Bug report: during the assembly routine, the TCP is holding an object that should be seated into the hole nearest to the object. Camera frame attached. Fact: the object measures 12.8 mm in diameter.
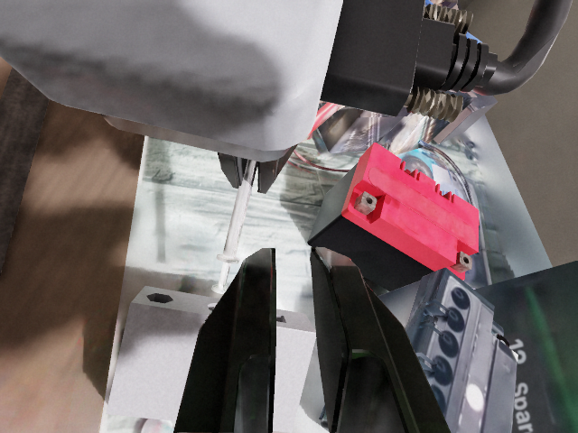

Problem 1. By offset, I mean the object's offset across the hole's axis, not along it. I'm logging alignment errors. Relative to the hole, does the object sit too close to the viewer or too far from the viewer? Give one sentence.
It sits too far from the viewer.
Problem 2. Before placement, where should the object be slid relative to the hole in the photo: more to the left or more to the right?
It should be slid more to the right.
